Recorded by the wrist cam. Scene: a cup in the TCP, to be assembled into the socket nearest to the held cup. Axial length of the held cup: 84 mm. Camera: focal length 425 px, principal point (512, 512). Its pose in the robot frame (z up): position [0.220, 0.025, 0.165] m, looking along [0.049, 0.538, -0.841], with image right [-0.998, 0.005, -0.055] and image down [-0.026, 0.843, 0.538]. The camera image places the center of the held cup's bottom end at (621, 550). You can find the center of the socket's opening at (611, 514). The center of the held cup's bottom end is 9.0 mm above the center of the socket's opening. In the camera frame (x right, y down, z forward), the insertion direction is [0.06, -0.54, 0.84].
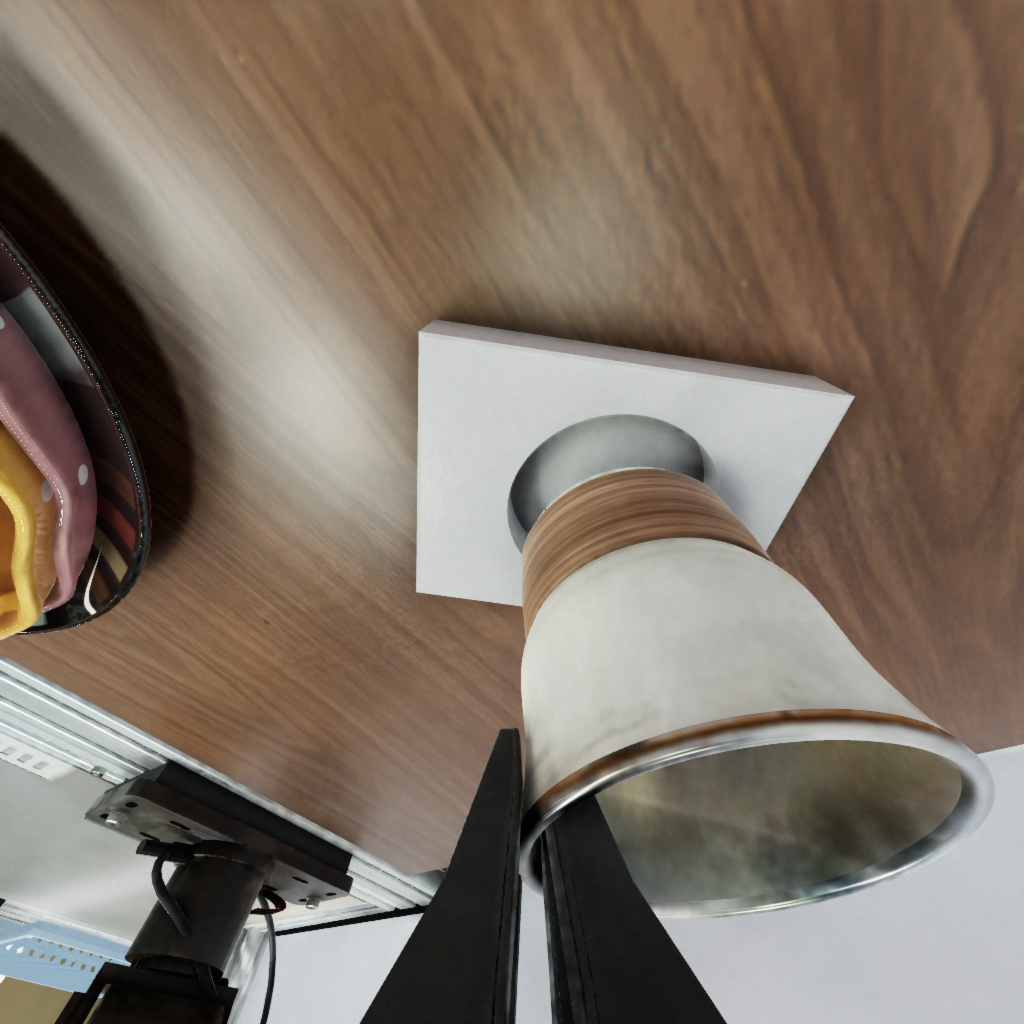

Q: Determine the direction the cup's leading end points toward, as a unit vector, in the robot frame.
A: [0.08, -0.02, -1.00]
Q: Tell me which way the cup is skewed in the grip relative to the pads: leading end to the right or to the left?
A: left
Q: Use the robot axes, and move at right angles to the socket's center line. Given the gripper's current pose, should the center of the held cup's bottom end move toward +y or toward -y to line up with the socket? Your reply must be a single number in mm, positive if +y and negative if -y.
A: -8.3
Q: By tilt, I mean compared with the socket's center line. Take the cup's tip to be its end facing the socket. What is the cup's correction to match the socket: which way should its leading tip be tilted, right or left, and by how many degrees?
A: Right, 4 degrees
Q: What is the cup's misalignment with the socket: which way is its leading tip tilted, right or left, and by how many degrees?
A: Left, 4 degrees
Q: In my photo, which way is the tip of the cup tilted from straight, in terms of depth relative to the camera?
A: Toward the camera
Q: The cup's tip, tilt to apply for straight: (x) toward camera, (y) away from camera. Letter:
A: y
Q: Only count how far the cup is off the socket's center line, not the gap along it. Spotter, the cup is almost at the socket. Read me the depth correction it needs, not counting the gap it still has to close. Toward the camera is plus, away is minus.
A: +9.0 mm
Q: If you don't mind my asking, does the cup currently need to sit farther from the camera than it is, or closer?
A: closer
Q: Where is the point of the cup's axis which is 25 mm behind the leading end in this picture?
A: (642, 604)
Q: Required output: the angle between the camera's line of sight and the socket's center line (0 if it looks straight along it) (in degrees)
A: 34
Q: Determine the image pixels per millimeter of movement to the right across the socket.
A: 3.0
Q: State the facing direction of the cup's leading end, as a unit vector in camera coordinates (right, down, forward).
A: [-0.03, -0.55, 0.83]
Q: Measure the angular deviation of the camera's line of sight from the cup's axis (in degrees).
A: 42
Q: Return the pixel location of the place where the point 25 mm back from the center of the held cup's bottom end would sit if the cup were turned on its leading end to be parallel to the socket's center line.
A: (635, 603)
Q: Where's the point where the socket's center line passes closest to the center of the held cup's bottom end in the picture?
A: (614, 529)
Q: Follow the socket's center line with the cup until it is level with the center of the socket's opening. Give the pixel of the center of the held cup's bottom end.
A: (617, 534)
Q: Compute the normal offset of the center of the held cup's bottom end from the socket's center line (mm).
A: 9.0
